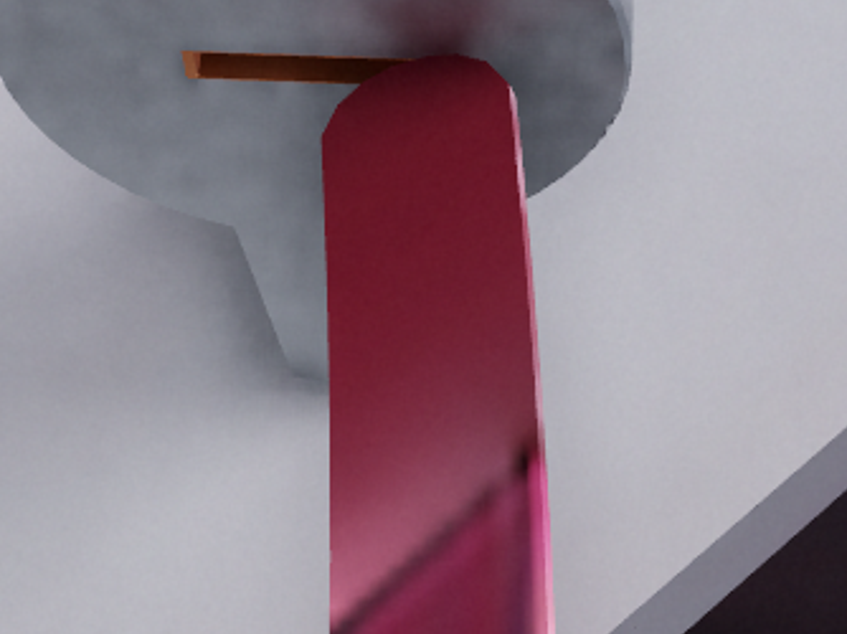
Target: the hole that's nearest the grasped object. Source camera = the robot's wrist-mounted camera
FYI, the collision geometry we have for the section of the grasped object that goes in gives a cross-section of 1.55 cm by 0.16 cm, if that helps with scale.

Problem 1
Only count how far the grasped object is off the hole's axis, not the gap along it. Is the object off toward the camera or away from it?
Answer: toward

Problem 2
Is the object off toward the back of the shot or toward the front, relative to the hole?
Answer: Toward the front

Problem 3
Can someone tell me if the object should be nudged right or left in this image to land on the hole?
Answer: It should be nudged left.

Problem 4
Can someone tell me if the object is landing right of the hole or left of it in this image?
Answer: It's landing right of it.

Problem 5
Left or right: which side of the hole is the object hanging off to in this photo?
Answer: right

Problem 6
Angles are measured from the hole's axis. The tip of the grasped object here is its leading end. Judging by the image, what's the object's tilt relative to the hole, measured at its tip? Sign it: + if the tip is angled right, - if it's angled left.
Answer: -3°

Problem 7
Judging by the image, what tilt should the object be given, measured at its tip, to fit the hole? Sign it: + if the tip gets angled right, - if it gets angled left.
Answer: 3°

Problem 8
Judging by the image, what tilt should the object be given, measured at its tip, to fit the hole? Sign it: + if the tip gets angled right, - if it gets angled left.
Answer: 3°

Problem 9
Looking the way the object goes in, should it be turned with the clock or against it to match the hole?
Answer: With it

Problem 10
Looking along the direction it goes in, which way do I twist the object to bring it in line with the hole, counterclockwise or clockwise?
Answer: Twist it 19° clockwise.
